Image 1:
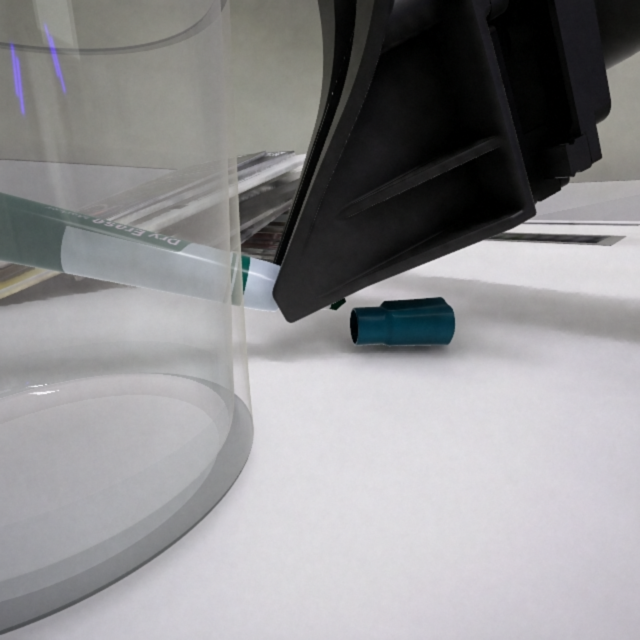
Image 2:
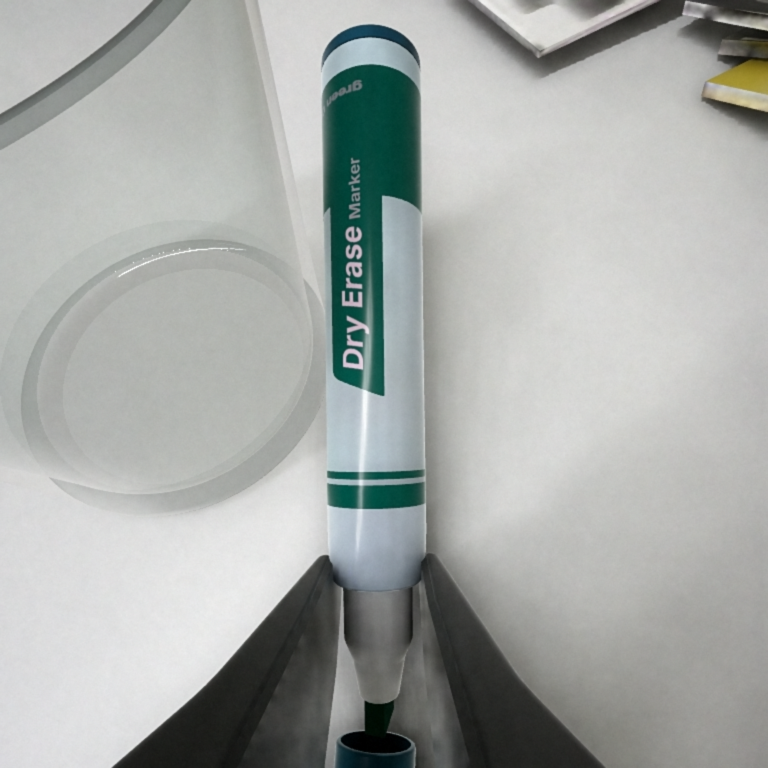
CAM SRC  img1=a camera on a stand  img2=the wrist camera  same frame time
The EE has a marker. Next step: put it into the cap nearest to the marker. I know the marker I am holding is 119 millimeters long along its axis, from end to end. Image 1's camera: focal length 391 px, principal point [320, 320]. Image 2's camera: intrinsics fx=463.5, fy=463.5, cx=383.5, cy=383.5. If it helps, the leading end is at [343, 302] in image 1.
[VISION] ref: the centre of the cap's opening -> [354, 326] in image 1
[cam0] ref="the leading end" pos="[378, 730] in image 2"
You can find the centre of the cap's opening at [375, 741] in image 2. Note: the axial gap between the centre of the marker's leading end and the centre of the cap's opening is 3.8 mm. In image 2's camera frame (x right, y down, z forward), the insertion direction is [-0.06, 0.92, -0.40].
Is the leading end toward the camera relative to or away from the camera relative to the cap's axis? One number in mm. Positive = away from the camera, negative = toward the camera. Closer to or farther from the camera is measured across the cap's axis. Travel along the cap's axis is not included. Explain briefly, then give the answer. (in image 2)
Image 2: leading end at [378, 730], cap at [375, 741]
Image 1: leading end at [343, 302], cap at [354, 326]
Let g be the gap along the axis, d the offset away from image 2's camera, and s the offset to the right in image 2
s ≈ 0.3 mm
In image 2 it looks 1.4 mm out along the axis: 0.97 g + 0.25 d = 1.4
In image 1 it looks -8.9 mm across the axis (down is positive): 0.96 d - 0.29 s = -8.9
Solving: g = 3.8 mm, d = -9.2 mm
Answer: -9.2
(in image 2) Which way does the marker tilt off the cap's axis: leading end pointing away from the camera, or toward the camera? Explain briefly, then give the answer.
If it were straight, the marker would be seen about 77° from end-on
It's seen about 61° from end-on
Its rear end leans 77 - 61 = 16° toward the camera, so its leading end points away from the camera
Answer: Away
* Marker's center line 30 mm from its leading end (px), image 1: [261, 283]
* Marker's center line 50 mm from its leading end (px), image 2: [374, 419]
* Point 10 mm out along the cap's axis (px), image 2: [379, 675]
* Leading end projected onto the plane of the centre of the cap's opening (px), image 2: [376, 759]
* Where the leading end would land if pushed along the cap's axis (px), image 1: [354, 302]
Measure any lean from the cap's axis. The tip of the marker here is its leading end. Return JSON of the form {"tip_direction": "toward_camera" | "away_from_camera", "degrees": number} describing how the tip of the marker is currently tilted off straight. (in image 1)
{"tip_direction": "away_from_camera", "degrees": 8}
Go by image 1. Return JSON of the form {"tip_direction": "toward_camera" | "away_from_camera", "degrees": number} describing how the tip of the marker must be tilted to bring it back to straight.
{"tip_direction": "toward_camera", "degrees": 8}
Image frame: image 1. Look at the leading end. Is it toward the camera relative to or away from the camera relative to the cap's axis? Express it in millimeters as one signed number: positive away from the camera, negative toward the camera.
-2.1
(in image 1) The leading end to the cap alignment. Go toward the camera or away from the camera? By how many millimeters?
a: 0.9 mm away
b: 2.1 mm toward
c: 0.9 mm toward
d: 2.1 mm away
d
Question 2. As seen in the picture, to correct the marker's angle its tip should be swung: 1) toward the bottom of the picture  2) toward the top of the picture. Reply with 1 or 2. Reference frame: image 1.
2
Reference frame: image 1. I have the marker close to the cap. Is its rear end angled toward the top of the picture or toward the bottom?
Top
